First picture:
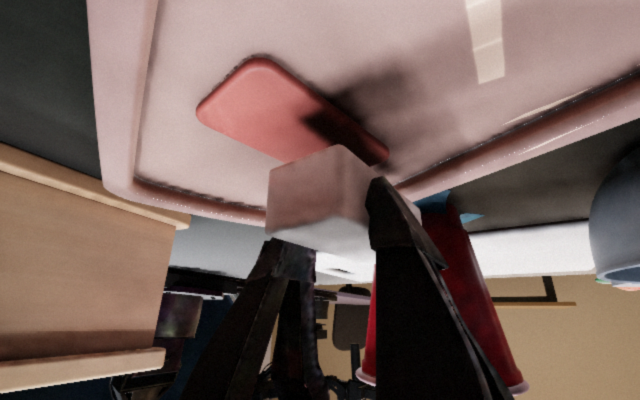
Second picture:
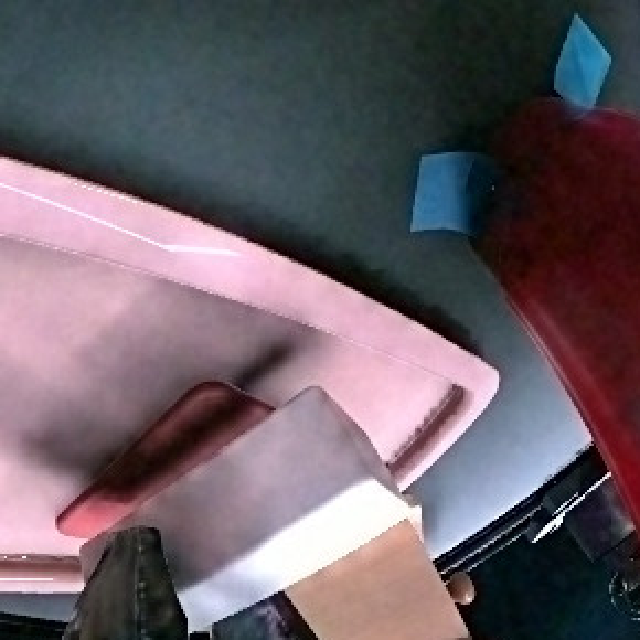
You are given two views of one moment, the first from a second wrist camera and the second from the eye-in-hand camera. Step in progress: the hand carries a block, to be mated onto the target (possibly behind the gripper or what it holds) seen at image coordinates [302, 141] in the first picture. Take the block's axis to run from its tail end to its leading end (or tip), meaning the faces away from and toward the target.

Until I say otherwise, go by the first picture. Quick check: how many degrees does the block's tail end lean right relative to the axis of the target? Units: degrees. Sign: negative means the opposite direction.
1.1

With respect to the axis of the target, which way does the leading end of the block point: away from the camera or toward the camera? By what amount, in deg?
0.7° away

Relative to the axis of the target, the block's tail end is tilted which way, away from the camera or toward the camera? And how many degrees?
0.7° toward

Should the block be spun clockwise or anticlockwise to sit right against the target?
anticlockwise

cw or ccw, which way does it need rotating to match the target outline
ccw

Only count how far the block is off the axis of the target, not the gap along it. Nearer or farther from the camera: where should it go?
nearer

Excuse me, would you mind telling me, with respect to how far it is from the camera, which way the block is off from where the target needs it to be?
Too far from the camera

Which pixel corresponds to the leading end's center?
(355, 189)

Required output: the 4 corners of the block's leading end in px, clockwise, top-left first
(268, 166), (340, 138), (419, 206), (363, 217)

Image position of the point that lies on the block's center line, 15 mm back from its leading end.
(356, 223)

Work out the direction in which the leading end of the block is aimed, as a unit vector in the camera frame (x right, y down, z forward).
[0.00, -0.93, 0.37]

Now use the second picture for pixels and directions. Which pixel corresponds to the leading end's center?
(217, 491)

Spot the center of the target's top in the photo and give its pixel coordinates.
(172, 487)

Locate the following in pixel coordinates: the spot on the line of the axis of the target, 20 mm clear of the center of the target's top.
(190, 546)

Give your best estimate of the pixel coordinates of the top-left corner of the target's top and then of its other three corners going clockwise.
(48, 535), (210, 381), (308, 429), (149, 550)

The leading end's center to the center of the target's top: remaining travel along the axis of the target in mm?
17.1 mm

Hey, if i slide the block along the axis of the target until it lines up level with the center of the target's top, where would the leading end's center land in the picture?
(197, 436)

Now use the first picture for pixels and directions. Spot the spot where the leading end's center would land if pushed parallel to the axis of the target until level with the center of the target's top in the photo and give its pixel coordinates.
(354, 153)
